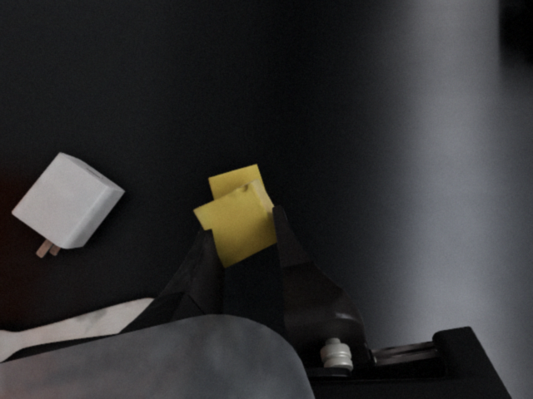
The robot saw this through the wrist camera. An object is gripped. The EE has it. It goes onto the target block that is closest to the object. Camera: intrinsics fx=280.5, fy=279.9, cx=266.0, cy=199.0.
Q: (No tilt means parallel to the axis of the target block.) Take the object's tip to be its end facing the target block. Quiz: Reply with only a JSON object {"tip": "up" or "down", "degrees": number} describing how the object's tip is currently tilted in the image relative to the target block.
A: {"tip": "up", "degrees": 12}
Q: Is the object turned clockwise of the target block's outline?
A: No.
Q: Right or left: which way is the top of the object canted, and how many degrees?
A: Left, 9 degrees
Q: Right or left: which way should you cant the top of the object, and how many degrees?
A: Right, 9 degrees
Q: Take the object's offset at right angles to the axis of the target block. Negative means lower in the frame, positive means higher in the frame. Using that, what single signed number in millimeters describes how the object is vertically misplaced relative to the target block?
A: -13.2 mm
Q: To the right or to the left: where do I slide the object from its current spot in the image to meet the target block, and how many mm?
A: To the left, 6.0 mm
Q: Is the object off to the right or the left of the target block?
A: It's off to the right.
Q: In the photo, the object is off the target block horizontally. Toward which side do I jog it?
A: The left side
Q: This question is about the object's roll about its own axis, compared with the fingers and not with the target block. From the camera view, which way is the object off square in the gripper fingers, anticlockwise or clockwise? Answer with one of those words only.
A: anticlockwise
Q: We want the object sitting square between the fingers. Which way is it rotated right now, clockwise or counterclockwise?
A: Right now it's rotated counterclockwise, by 14°.
